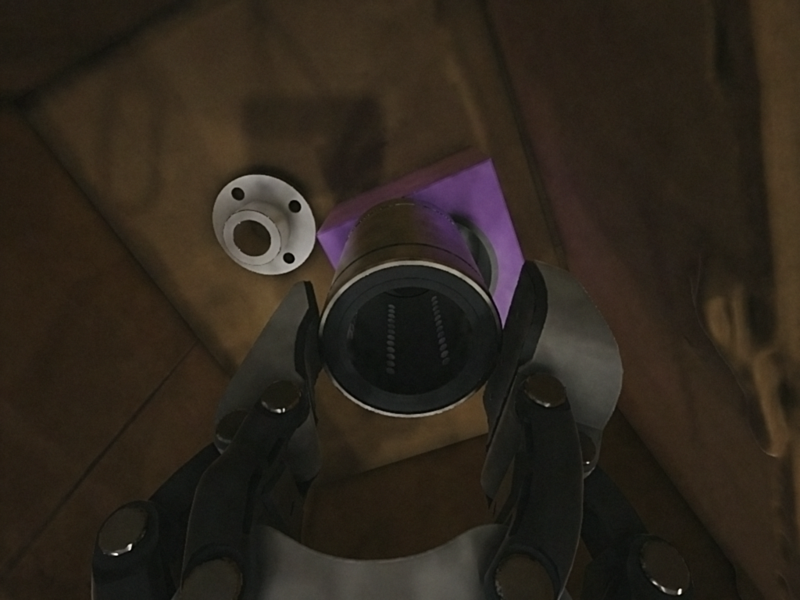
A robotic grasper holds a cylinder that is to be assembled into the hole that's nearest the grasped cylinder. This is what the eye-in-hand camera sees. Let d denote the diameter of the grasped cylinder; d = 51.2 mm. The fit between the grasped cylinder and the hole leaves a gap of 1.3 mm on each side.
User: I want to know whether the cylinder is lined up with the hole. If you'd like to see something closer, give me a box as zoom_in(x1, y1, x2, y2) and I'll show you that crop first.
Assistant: zoom_in(220, 110, 500, 390)
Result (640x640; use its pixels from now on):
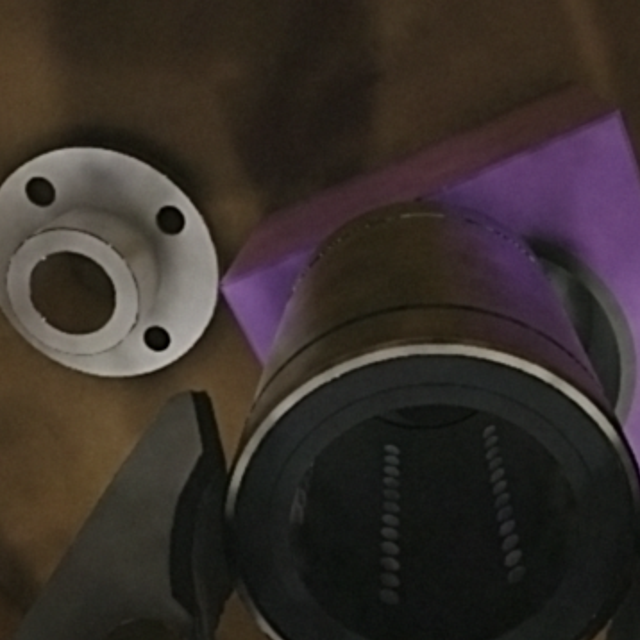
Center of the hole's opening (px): (481, 383)
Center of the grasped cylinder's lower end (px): (422, 337)
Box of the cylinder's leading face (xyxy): [284, 199, 559, 460]
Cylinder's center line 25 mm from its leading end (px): (425, 391)
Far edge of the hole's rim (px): (490, 504)
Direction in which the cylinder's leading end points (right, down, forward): [-0.01, -0.44, 0.90]
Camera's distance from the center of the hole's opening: 18.4 cm
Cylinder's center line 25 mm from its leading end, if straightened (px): (423, 391)
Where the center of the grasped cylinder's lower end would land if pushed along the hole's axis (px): (422, 333)

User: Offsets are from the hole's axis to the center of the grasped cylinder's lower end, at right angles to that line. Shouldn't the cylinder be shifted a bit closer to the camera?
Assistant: No

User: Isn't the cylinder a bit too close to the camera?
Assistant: Yes
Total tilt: 1°
